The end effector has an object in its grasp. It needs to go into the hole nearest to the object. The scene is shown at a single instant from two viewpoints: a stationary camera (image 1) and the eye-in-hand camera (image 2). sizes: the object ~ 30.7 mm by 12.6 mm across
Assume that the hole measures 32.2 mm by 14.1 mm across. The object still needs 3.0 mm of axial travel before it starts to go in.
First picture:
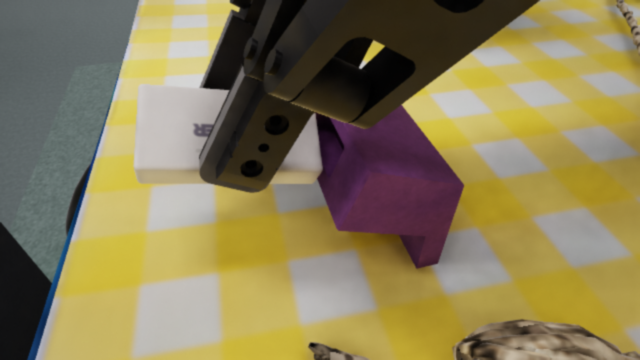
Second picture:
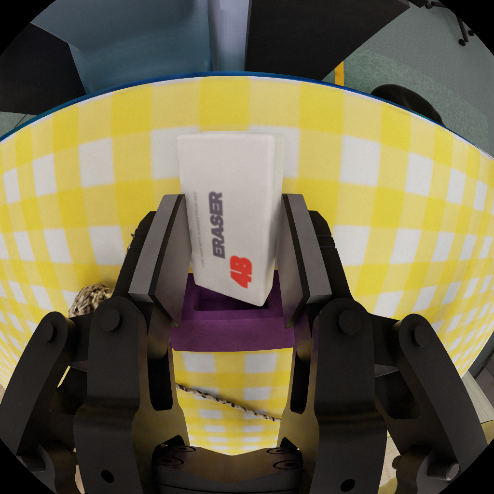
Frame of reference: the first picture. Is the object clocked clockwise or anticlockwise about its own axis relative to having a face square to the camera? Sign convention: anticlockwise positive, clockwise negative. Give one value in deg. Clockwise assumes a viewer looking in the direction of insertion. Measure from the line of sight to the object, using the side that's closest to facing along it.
+29

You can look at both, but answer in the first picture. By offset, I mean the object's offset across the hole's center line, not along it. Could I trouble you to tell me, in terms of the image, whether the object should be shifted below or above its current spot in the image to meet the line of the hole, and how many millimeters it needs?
Above, 1.8 mm

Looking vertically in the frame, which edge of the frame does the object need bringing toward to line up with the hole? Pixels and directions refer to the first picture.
The top edge

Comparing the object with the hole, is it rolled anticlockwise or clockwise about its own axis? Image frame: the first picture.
clockwise

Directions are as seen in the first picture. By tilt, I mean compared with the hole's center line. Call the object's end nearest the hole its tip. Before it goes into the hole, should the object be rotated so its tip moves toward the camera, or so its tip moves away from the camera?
It should be rotated so its tip moves away from the camera.

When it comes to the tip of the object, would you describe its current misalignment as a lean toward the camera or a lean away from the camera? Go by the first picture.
Toward

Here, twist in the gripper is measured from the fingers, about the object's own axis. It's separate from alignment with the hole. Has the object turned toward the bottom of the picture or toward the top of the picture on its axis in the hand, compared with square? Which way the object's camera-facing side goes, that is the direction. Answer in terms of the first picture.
down

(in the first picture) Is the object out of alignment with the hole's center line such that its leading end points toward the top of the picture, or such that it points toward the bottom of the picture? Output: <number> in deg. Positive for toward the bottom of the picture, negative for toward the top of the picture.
-7

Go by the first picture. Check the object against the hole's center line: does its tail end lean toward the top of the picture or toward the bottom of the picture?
down

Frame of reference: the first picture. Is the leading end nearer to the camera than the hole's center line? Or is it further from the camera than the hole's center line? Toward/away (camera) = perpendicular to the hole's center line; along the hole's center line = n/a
further

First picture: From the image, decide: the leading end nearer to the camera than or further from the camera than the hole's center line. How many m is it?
further, 0.0015 m
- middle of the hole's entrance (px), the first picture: [324, 136]
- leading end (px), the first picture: [314, 139]
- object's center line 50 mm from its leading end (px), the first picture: [168, 134]
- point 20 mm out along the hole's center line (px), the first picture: [272, 127]
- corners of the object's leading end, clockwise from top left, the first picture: [314, 94], [324, 171], [314, 185], [305, 113]
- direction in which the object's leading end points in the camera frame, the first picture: [0.95, 0.00, 0.32]
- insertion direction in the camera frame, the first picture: [0.90, 0.11, 0.43]
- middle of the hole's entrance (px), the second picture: [232, 295]
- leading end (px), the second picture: [232, 287]
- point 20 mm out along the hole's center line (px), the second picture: [229, 263]
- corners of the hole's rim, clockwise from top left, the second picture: [196, 283], [268, 281], [272, 308], [193, 310]
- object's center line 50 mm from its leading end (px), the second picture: [229, 162]
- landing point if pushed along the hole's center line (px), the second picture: [233, 291]
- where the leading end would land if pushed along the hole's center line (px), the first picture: [321, 141]

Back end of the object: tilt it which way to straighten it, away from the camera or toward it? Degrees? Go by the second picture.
Toward the camera, 9°
